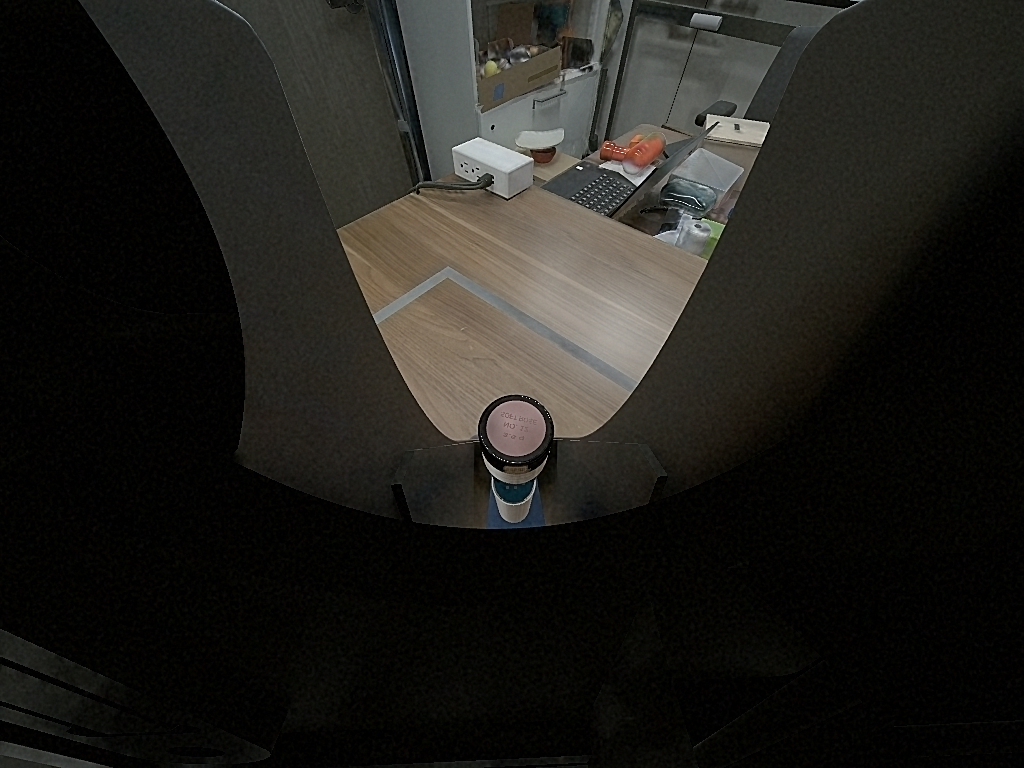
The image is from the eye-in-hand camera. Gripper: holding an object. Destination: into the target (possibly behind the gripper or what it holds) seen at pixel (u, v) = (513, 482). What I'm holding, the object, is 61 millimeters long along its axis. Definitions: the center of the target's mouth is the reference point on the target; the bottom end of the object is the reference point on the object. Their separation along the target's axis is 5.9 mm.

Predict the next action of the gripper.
Move the object 1.6 mm toward the top of the picture. Then guide it straight in.
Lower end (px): (513, 482)
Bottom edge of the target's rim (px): (513, 504)
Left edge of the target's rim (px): (492, 482)
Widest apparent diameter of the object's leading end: 40 px
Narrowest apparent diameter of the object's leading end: 38 px
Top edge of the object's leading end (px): (513, 463)
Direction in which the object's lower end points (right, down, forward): [0.00, 0.50, 0.87]
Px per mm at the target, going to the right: 2.3
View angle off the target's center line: 14°
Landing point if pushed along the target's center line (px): (513, 485)
